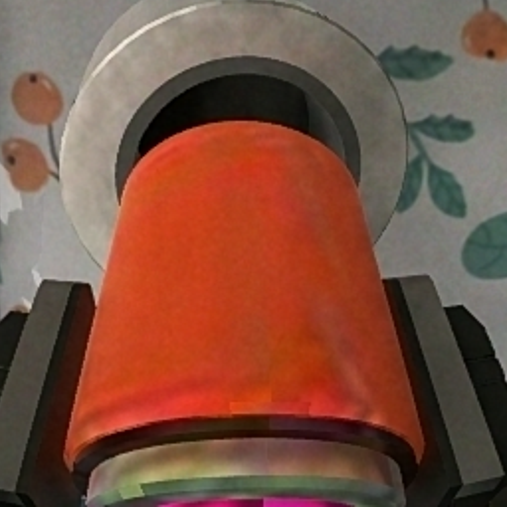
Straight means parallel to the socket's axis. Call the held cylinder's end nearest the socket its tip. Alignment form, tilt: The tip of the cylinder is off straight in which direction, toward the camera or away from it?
The tip is off straight by 11° toward the camera.

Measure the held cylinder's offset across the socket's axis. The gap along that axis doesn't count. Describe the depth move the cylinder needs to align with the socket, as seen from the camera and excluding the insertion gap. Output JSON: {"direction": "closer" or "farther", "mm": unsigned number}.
{"direction": "farther", "mm": 4}

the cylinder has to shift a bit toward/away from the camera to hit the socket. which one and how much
away, 4 mm

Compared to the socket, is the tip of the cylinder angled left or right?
Right.

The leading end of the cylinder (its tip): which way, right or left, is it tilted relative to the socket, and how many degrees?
Right, 11°

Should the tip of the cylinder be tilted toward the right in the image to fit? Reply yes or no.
no

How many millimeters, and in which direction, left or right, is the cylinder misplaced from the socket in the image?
3 mm, left

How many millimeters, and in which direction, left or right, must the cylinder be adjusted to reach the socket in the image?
3 mm, right

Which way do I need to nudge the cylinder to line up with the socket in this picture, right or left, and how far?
Right, 3 mm
